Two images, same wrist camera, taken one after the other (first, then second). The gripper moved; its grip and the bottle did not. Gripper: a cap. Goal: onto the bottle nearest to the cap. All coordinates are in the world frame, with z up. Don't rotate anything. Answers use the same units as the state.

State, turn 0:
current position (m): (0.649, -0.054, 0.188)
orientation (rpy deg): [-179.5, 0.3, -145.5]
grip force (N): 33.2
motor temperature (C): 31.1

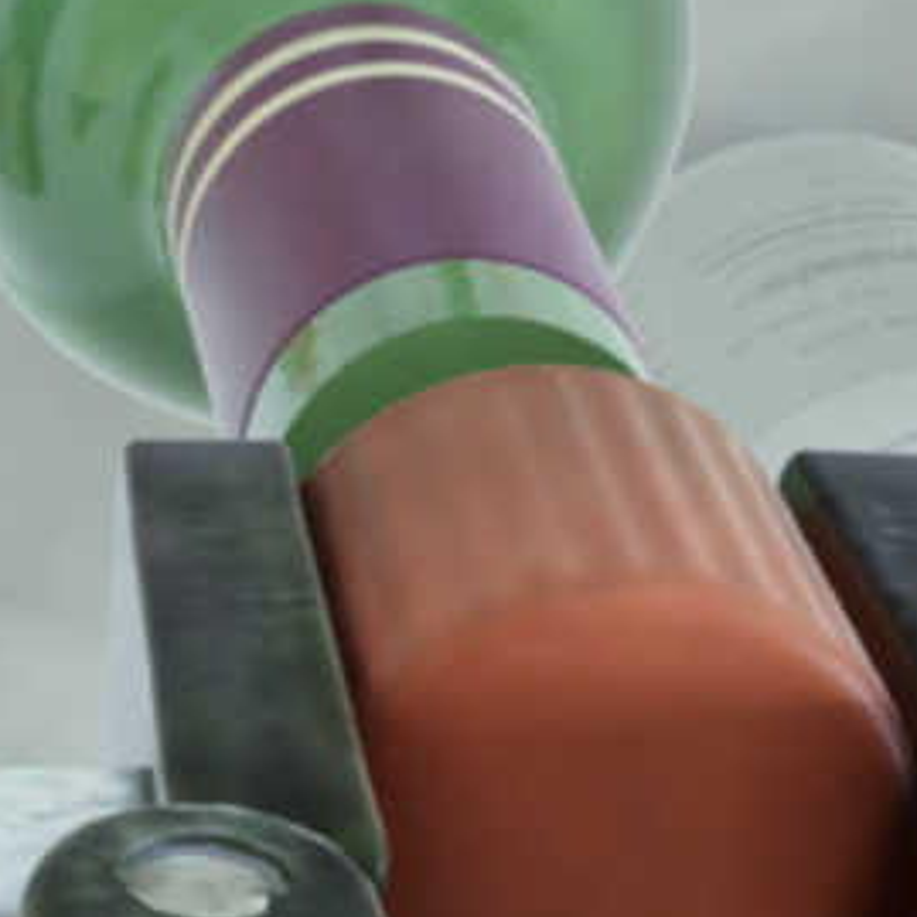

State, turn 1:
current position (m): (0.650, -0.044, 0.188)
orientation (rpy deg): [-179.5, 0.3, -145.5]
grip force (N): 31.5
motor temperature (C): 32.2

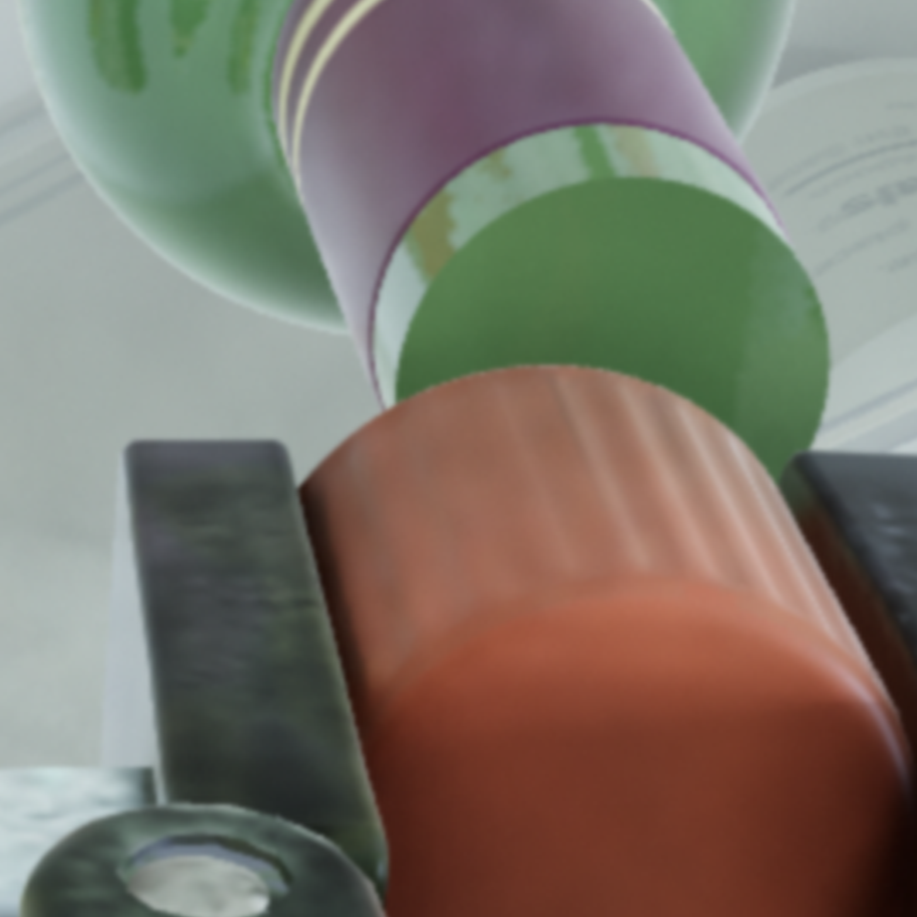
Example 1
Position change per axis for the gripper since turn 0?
(0.001, 0.010, 0.000)
